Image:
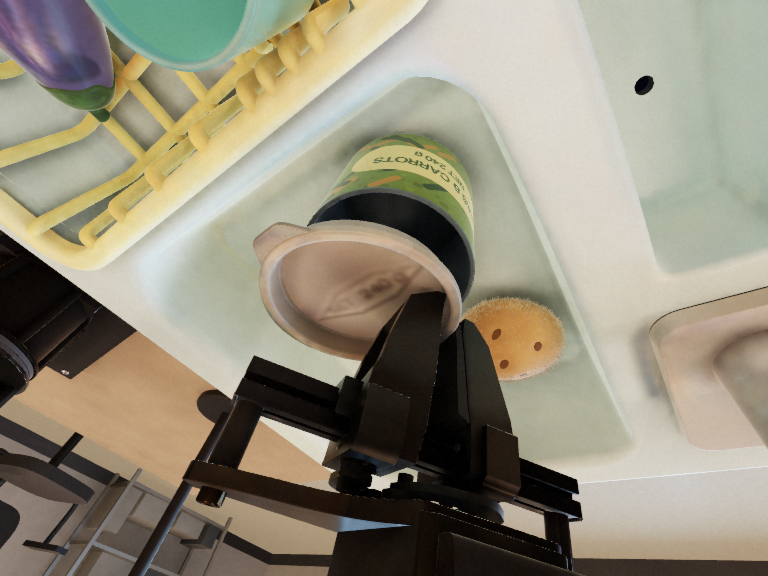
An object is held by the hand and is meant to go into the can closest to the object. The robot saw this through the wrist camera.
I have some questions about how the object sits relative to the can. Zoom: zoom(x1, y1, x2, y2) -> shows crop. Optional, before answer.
zoom(270, 70, 590, 390)
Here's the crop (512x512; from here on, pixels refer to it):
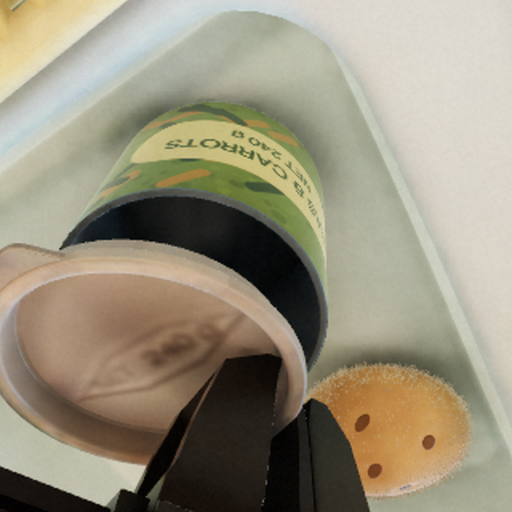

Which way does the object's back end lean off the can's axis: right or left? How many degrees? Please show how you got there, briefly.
Leading end at (148, 349)
10 mm back along its center line: (141, 387)
If it were straight, that would be at (137, 381)
The difference has a component of 5.3 px right
At about 5.06 px/mm, that's 5.3 / 5.06 = 1.0 mm
Its back end leans asin(1.0 / 10) = 6° that way, so its leading end points left
Answer: right, 6°

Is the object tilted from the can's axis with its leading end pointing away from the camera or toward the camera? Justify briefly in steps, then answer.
If it were straight, the object would be seen about 42° from end-on
It's seen about 50° from end-on
Its back end leans 50 - 42 = 8° away from the camera, so its leading end points toward the camera
Answer: toward

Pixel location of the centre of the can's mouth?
(184, 320)

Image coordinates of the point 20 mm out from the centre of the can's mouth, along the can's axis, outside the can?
(167, 380)

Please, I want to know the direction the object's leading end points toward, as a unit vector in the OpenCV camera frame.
[0.10, -0.75, 0.66]

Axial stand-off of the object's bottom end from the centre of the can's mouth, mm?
12.4 mm

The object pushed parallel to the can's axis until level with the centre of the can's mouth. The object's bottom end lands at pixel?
(160, 315)
